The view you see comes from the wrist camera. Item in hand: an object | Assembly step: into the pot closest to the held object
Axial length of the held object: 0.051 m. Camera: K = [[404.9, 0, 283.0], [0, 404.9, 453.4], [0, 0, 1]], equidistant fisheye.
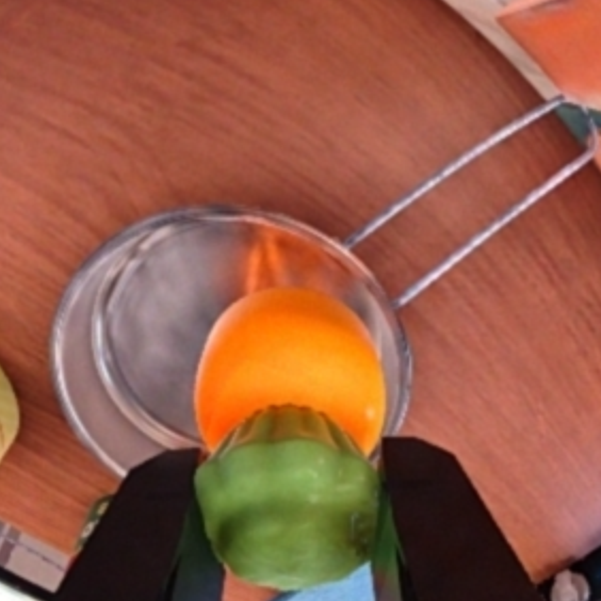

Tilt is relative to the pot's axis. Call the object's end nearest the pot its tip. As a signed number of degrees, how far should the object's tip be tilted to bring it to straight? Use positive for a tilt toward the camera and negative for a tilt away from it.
-5°
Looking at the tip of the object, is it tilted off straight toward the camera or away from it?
Toward
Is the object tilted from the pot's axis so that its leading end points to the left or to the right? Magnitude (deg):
0°
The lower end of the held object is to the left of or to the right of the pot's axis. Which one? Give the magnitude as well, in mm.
Right, 15.4 mm
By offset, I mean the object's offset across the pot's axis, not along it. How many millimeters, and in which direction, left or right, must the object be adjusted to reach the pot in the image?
15.4 mm, left
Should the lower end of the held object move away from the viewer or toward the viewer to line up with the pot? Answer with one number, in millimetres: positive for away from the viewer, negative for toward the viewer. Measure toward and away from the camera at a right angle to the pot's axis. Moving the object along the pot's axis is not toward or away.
16.4
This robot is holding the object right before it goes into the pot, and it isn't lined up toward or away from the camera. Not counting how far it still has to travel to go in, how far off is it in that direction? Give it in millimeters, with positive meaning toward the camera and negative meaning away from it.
+16.4 mm
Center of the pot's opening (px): x=222, y=398
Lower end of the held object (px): x=290, y=361
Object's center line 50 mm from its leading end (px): x=287, y=562
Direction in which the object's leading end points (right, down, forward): [0.02, -0.72, 0.69]
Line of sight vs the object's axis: 33°
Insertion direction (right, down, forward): [0.01, -0.67, 0.74]
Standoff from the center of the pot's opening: 5.8 mm
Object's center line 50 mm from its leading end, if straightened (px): x=293, y=547
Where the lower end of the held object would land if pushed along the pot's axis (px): x=290, y=349
